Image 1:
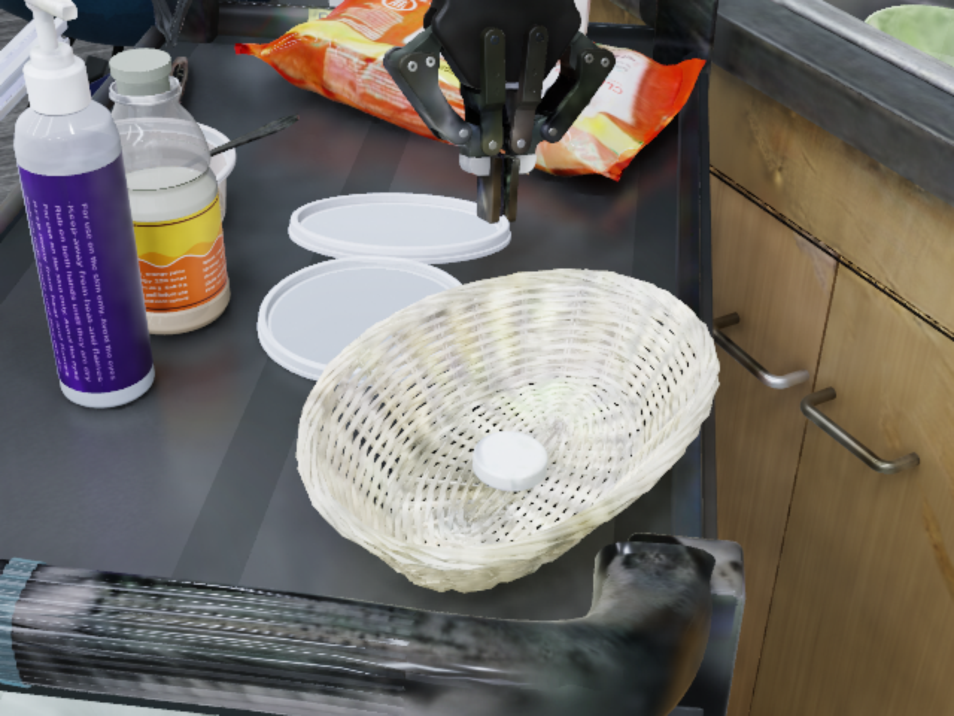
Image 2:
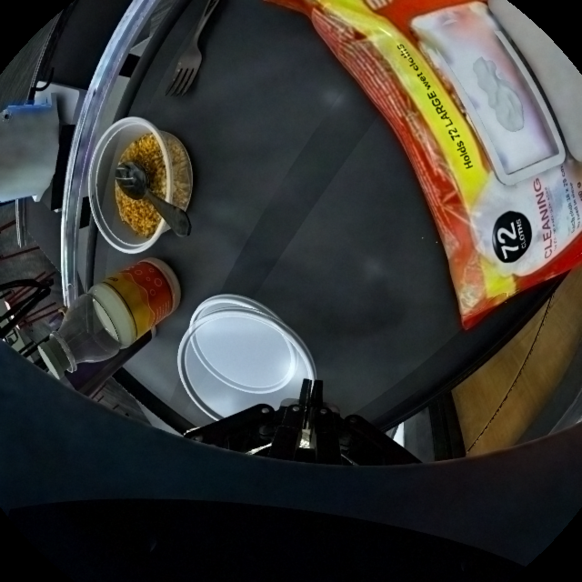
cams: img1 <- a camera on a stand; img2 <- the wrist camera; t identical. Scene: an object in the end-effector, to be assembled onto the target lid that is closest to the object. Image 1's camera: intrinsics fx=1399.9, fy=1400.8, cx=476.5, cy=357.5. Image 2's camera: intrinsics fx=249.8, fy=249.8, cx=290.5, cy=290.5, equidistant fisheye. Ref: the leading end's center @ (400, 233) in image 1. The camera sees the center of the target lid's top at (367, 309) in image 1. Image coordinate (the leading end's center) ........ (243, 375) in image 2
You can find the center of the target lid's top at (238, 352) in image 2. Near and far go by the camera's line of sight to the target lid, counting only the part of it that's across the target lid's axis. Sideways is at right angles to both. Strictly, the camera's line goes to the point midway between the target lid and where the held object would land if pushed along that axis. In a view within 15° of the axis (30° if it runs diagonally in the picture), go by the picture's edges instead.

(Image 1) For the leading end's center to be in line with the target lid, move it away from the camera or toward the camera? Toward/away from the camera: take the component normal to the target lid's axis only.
Toward
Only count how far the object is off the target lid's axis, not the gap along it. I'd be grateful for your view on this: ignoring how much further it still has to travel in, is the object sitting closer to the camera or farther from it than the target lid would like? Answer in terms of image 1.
farther
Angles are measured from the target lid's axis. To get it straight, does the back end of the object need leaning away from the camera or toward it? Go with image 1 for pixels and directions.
Toward the camera
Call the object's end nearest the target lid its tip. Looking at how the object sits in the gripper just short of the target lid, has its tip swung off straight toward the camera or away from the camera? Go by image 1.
Its tip has swung 14° toward the camera.
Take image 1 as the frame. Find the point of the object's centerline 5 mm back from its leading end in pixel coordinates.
(400, 224)
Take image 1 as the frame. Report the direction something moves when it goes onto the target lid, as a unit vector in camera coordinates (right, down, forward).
[-0.01, 0.82, 0.57]
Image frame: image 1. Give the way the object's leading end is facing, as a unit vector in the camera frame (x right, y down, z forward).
[-0.04, 0.94, 0.34]
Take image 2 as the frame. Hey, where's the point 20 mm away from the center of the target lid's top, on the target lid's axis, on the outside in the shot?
(229, 364)
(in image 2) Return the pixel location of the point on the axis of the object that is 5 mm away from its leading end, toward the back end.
(242, 378)
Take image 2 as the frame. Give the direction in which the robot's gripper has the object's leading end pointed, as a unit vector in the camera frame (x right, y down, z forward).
[0.13, -0.22, 0.97]
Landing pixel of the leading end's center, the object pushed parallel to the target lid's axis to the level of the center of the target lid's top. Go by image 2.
(259, 349)
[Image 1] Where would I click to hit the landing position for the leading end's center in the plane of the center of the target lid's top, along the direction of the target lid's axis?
(401, 291)
